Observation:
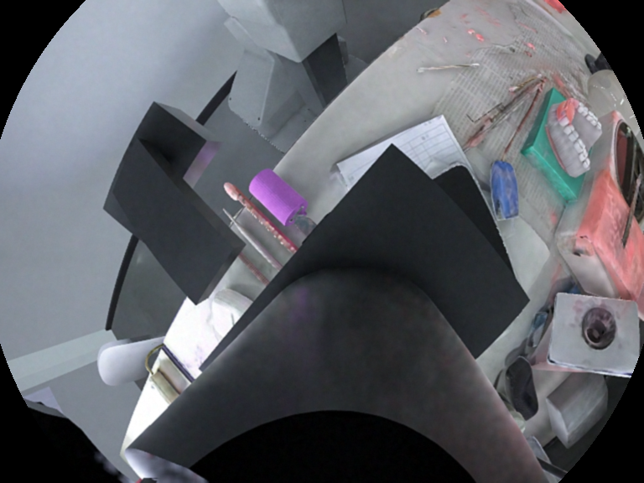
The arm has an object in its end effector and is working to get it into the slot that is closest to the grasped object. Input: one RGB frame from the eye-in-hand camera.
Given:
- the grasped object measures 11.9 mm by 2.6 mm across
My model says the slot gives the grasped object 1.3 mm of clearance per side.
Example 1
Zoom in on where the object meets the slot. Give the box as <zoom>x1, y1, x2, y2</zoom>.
<zoom>240, 160, 340, 260</zoom>
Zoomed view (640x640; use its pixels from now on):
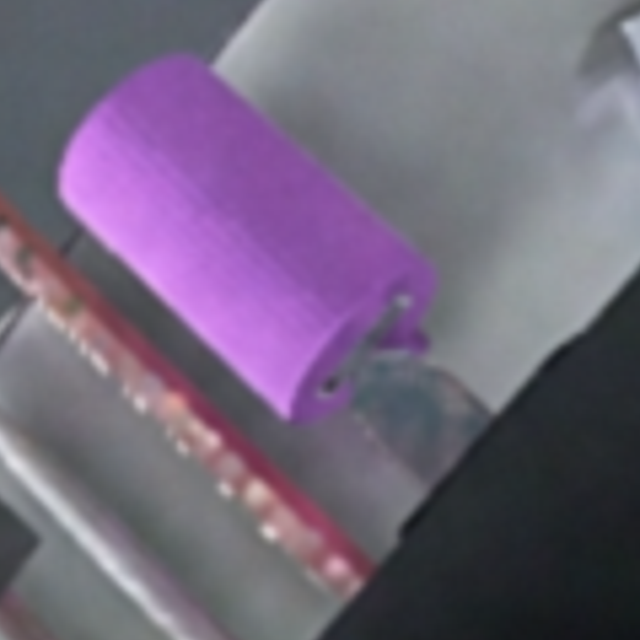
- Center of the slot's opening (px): (364, 346)
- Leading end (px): (361, 361)
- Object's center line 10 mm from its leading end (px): (423, 419)
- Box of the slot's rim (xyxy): [318, 298, 410, 393]
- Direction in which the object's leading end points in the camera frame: [-0.72, -0.68, 0.14]
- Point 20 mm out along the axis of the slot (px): (486, 460)
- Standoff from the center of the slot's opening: 0.002 m
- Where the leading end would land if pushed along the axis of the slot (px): (346, 347)
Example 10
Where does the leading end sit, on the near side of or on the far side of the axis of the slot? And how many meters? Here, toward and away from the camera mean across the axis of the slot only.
Hard to tell from this view: probably between 0.009 m to the near side and 0.001 m to the far side. I'd look again from closer, or from another side.
